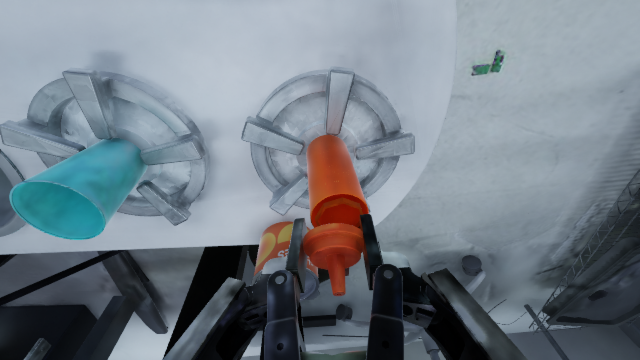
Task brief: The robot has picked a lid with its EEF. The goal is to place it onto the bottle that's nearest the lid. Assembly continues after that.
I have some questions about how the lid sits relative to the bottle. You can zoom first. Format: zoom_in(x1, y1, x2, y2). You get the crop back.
zoom_in(260, 180, 400, 320)
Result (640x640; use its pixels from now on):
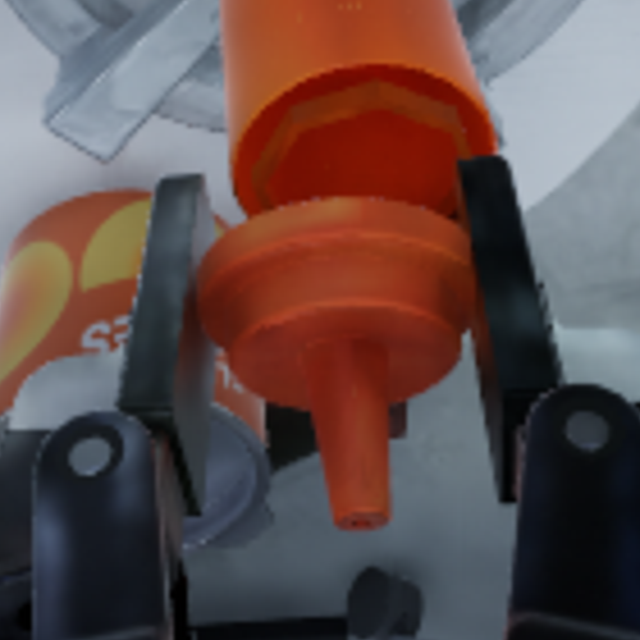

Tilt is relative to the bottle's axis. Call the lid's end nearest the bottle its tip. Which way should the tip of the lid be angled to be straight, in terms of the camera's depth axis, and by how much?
Away from the camera, 13°

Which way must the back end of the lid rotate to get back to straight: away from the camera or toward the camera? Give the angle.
Toward the camera, 13°

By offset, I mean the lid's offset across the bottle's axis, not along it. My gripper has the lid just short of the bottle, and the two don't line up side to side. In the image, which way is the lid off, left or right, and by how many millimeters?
Left, 5.4 mm

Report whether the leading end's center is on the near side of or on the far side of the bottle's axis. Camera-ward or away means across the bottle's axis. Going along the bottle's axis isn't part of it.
far side
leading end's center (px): [338, 272]
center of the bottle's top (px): [368, 188]
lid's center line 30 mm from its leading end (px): [353, 521]
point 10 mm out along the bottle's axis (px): [378, 245]
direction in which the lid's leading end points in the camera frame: [-0.02, -0.74, 0.67]
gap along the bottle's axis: 8.7 mm
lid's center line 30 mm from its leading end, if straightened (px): [367, 490]
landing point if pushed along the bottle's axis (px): [331, 222]
